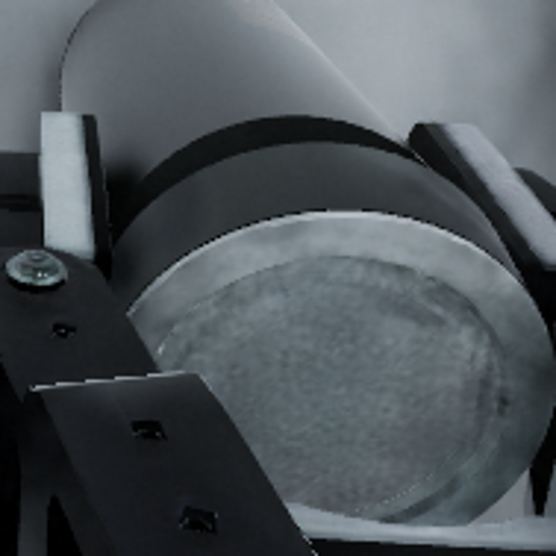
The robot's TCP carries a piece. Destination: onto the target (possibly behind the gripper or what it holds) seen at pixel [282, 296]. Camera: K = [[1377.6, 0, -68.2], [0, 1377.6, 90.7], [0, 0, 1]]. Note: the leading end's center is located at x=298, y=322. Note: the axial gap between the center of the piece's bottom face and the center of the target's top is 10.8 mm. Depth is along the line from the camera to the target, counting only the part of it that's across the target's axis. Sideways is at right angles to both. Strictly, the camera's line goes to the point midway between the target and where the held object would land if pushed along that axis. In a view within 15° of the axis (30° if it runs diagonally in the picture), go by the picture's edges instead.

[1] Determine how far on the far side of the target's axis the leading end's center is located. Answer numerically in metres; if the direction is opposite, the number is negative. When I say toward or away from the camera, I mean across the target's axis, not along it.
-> -0.0021
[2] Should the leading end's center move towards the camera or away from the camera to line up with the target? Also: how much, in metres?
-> away, 0.0021 m
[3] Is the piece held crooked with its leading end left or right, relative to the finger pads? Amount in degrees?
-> right, 1°
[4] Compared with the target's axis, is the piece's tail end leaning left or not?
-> yes
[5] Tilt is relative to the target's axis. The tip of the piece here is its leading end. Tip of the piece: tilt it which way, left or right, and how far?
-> 6° to the left
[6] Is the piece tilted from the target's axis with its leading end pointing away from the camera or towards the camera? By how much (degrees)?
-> towards, 10°
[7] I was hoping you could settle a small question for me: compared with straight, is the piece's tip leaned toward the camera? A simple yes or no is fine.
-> Yes
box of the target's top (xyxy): [92, 115, 477, 465]
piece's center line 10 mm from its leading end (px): x=316, y=386
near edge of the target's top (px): x=206, y=131
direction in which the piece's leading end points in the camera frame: [0.07, -0.44, 0.89]
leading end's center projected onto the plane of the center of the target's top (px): x=278, y=278
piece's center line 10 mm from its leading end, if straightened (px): x=320, y=368
